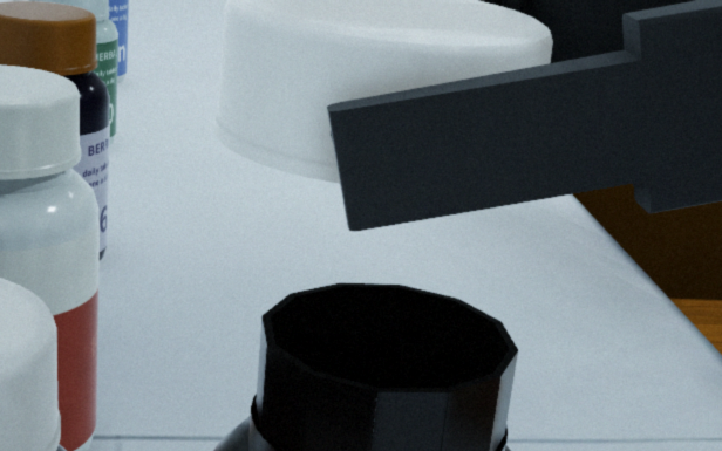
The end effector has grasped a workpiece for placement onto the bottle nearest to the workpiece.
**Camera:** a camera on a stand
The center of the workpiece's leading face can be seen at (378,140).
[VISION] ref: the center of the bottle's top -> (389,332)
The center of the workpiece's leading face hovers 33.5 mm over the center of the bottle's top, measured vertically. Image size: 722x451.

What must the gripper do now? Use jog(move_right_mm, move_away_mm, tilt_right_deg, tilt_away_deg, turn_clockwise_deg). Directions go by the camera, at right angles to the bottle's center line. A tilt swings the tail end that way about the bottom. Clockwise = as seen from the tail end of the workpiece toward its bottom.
jog(5.1, 5.5, 0, -1, 0)
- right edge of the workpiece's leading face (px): (538,158)
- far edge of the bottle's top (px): (393,284)
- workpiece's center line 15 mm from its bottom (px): (388,39)
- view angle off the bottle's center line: 65 degrees
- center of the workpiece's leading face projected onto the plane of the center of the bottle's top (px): (356,343)
